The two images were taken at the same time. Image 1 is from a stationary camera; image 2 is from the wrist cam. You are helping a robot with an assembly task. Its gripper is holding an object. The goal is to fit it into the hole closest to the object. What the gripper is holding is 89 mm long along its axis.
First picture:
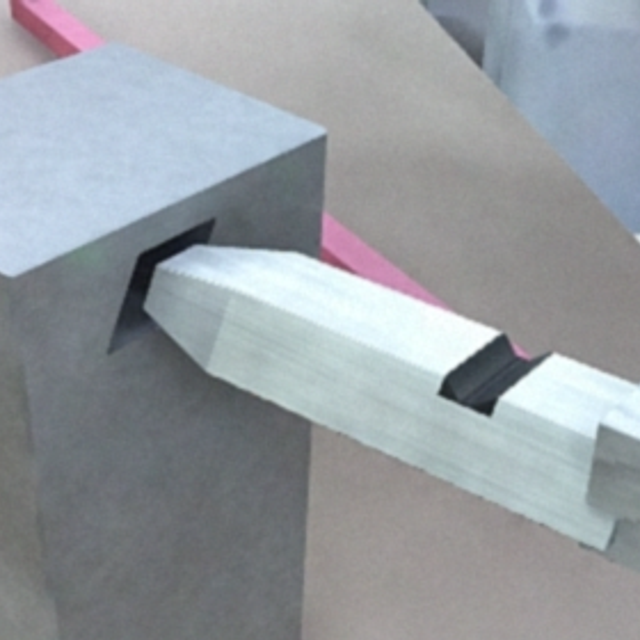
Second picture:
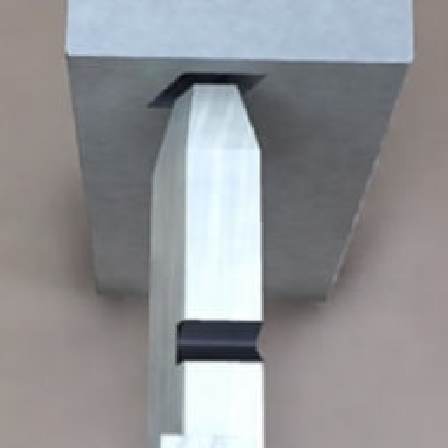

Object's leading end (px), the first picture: [168, 276]
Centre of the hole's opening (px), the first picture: [162, 285]
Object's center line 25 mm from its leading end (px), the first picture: [351, 353]
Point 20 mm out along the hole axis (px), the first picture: [302, 356]
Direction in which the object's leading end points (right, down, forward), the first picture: [-0.83, -0.40, 0.40]
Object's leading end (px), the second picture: [205, 91]
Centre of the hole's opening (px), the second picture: [205, 91]
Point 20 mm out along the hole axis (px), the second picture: [202, 215]
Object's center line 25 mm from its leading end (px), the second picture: [205, 245]
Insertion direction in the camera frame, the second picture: [0.03, -0.96, 0.29]
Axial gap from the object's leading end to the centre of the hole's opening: 0.9 mm
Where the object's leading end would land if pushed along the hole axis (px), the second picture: [206, 85]
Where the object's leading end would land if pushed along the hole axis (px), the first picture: [162, 273]

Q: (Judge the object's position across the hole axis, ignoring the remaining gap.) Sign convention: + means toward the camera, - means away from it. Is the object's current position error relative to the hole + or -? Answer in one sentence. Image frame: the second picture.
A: The error is +.

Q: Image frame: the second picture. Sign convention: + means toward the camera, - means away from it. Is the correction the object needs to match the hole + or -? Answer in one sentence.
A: The correction is -.

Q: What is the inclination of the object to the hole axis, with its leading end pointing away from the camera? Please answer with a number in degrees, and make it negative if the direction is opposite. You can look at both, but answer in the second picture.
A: +3

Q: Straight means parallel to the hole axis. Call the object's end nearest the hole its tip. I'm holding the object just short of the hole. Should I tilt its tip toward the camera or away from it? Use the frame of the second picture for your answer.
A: Toward the camera.

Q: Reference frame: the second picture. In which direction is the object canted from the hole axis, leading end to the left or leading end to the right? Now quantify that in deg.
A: Left, 1 degree

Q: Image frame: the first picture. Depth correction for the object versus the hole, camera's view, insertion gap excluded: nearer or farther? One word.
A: farther

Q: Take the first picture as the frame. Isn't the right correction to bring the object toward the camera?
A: No

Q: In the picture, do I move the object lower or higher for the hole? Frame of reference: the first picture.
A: Move it lower in the picture.

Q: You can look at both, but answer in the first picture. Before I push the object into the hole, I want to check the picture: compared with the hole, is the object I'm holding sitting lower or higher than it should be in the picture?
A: higher
